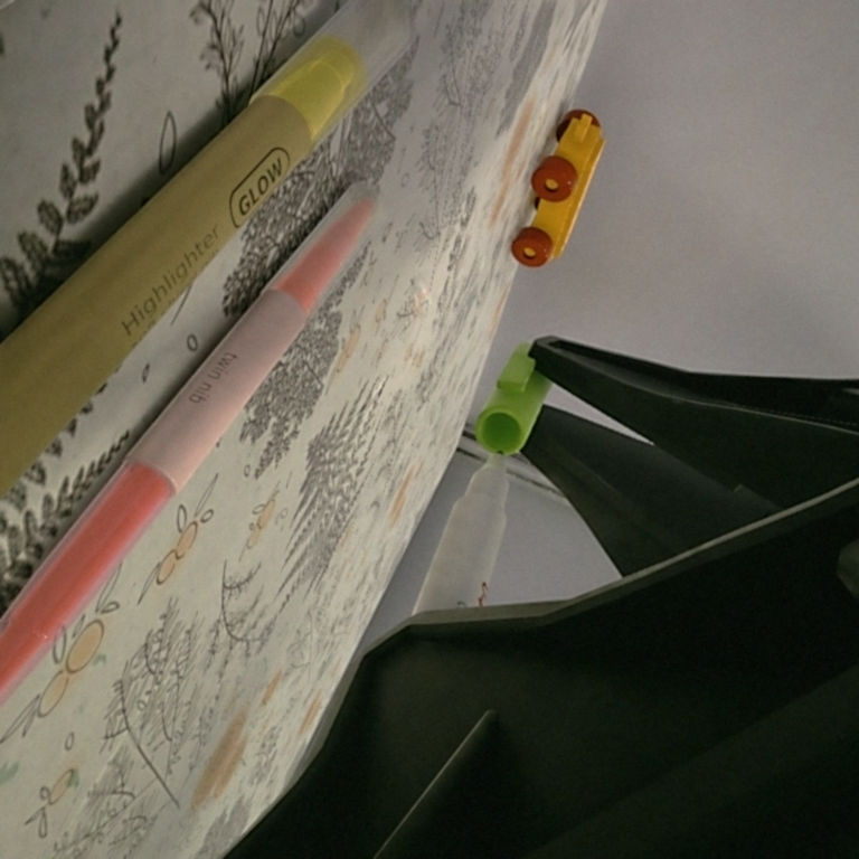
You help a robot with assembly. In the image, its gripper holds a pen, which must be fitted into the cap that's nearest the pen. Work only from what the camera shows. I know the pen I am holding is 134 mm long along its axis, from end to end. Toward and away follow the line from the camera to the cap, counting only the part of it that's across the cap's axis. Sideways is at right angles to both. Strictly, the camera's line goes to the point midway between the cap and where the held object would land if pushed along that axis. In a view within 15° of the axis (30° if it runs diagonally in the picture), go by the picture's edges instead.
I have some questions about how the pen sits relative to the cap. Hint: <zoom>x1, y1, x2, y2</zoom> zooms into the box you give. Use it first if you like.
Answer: <zoom>440, 370, 590, 520</zoom>
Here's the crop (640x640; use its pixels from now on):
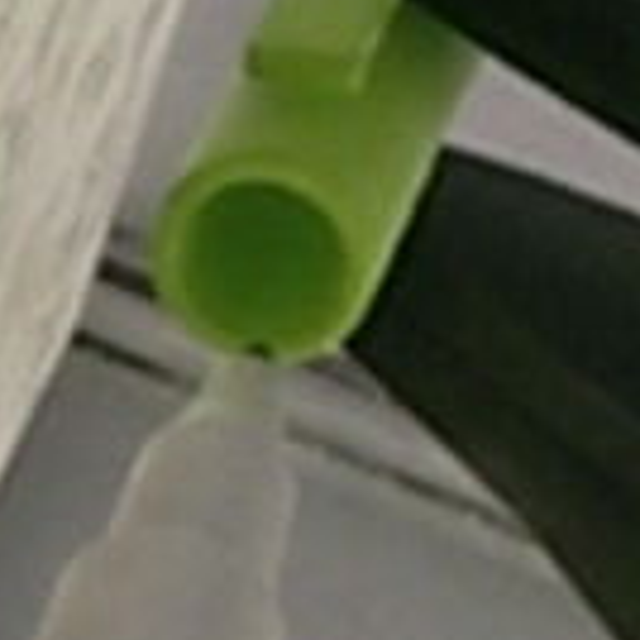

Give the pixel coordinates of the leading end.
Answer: [261, 348]

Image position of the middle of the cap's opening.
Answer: [260, 260]

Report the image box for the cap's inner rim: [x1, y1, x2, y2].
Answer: [176, 179, 345, 339]

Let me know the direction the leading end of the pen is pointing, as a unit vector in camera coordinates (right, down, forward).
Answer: [0.24, -0.48, 0.84]

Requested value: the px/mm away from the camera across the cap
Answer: 18.7

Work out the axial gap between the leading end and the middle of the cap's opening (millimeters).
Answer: 2.8

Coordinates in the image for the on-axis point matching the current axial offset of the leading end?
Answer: [249, 281]

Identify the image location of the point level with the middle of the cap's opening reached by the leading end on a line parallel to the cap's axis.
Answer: [272, 326]

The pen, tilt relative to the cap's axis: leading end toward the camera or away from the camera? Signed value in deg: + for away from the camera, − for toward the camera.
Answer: -7

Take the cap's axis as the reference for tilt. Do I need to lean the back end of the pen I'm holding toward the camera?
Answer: Yes.

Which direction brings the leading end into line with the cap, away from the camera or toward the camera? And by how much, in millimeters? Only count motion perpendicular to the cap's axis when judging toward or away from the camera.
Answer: 2.9 mm toward

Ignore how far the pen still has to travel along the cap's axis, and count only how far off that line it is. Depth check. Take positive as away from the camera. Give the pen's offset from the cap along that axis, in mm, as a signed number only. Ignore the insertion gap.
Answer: +2.9

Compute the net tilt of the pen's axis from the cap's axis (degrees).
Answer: 8
